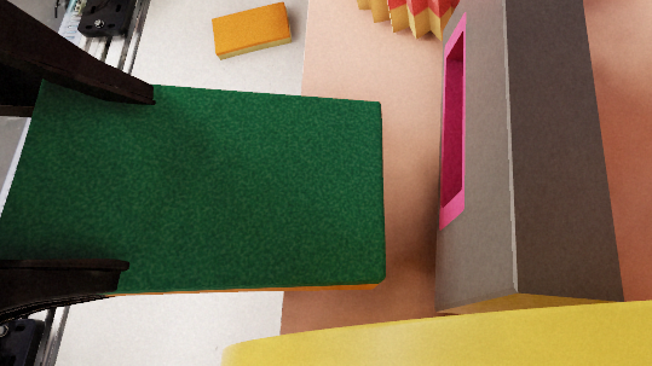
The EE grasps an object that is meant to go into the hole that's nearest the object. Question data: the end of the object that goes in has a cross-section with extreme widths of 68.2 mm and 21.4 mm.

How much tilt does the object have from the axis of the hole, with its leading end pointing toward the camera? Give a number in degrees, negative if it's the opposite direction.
-4

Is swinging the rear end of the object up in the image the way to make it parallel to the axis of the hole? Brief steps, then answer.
Leading end at (378, 192)
50 mm back along its center line: (239, 189)
If it were straight, that would be at (242, 175)
The difference has a component of 13.9 px down in the image
At about 2.85 px/mm, that's 13.9 / 2.85 = 4.9 mm
Its rear end leans asin(4.9 / 50) = 6° that way, so its leading end points up in the image
Answer: Yes

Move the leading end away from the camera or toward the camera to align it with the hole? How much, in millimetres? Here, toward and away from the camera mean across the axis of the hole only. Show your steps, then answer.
Leading end at (378, 192), hole at (453, 116)
Gap along the axis ≈ 24.0 mm
Pushed straight in, it lands at (437, 200)
Its miss has a component of 2.8 px away from the camera
Scale that way ≈ 0.74 px/mm
Offset = 2.8 / 0.74 = 3.8 mm
Answer: 3.8 mm toward

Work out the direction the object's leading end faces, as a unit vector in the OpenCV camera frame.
[0.95, 0.08, 0.30]
